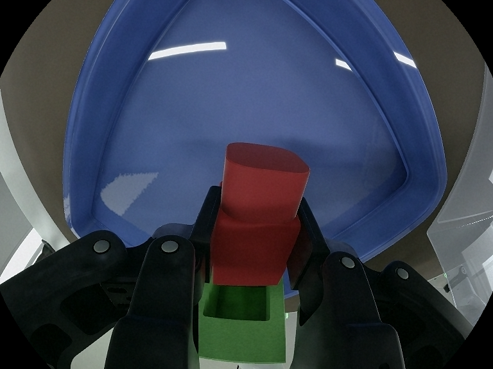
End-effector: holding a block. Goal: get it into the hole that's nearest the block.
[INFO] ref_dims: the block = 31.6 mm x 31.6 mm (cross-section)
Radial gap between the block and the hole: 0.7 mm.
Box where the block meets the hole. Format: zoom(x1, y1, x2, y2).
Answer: zoom(130, 100, 370, 340)
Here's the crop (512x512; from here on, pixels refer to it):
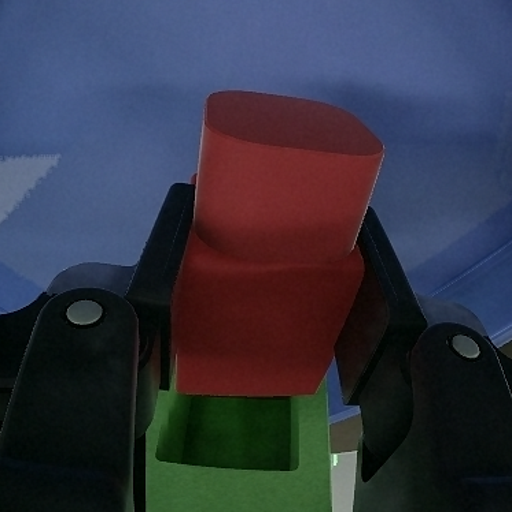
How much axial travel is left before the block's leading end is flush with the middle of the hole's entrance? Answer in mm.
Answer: 10.4 mm
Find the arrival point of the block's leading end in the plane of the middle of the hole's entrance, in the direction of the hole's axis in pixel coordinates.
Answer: (244, 363)
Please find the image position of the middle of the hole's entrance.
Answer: (231, 406)
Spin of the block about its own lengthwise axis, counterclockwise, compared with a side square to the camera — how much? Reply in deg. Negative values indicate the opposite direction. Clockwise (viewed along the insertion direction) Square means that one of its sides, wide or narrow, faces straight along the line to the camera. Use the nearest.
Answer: 14
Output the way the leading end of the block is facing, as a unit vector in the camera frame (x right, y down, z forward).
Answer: [-0.15, 0.88, 0.45]
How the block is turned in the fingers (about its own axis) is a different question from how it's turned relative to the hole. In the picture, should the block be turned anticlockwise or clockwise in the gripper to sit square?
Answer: clockwise
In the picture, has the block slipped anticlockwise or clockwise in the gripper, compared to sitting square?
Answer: anticlockwise
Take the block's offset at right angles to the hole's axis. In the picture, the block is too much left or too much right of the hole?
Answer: Too much right
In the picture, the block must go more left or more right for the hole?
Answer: More left
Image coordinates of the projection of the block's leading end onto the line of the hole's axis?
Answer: (228, 389)
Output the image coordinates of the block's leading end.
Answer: (243, 342)
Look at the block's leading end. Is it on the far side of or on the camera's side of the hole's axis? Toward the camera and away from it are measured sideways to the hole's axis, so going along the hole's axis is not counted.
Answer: far side
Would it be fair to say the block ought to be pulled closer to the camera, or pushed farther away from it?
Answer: pulled
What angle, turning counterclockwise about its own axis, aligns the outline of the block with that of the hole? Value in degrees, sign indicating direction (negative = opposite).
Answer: -8
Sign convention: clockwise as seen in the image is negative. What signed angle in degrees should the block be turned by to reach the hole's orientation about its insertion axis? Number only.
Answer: -8
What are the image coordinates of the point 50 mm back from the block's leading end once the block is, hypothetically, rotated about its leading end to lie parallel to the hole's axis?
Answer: (232, 170)
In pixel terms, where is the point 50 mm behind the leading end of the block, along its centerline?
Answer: (284, 155)
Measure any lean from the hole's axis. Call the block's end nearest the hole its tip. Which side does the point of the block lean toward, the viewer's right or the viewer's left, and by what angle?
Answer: The viewer's left, 11°
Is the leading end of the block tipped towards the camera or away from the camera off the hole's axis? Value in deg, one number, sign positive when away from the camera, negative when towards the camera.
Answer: -6
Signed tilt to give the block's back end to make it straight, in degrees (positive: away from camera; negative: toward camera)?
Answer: -6°
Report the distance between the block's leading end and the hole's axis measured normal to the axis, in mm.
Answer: 13.4 mm
